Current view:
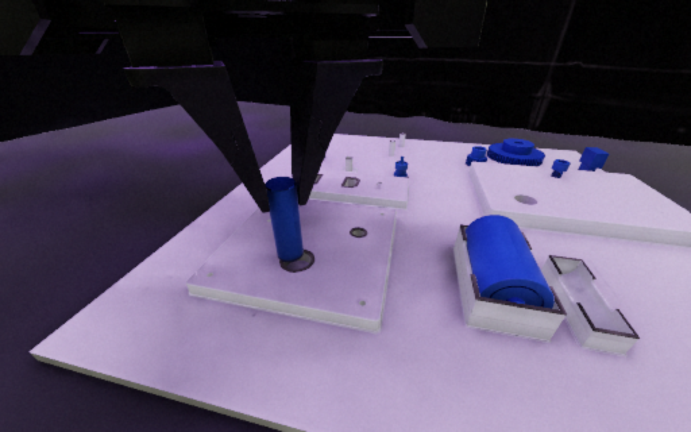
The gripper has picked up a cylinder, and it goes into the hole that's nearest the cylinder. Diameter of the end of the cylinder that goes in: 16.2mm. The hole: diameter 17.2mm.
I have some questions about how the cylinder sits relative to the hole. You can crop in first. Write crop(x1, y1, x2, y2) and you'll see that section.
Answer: crop(230, 160, 370, 300)
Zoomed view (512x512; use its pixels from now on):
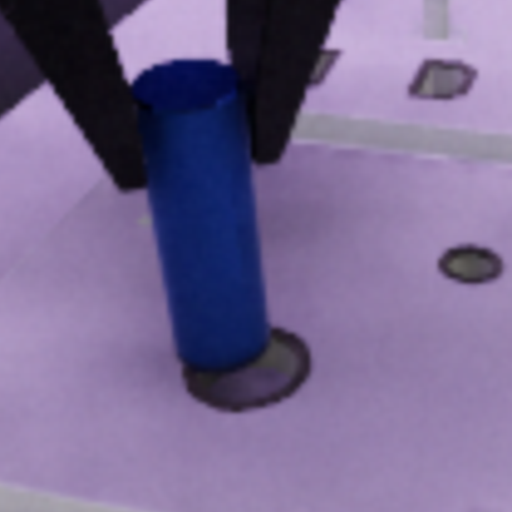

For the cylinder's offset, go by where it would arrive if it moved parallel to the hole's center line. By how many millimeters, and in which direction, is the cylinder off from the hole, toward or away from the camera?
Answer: 3.1 mm away from the camera

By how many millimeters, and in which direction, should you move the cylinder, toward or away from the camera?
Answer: 3.1 mm toward the camera

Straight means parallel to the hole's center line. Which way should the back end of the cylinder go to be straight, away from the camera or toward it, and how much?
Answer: Away from the camera, 3 degrees.

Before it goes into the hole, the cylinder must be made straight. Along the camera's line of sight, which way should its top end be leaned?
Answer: Away from the camera

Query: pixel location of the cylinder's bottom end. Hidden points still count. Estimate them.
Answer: [223, 343]

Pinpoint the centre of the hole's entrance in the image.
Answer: [247, 365]

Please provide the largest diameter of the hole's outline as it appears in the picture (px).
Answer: 102

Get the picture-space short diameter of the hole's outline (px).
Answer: 66

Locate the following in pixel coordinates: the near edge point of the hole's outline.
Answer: [252, 400]

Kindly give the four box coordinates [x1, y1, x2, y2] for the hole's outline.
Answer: [196, 333, 297, 400]

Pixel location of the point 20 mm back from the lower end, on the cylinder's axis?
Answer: [209, 249]

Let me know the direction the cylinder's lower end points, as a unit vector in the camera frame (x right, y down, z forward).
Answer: [0.00, 0.82, 0.57]

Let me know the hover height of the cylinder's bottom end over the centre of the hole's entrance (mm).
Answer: 3.1

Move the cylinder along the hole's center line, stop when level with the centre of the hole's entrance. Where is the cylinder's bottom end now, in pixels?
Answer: [225, 357]

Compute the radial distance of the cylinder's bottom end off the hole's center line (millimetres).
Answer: 4.7
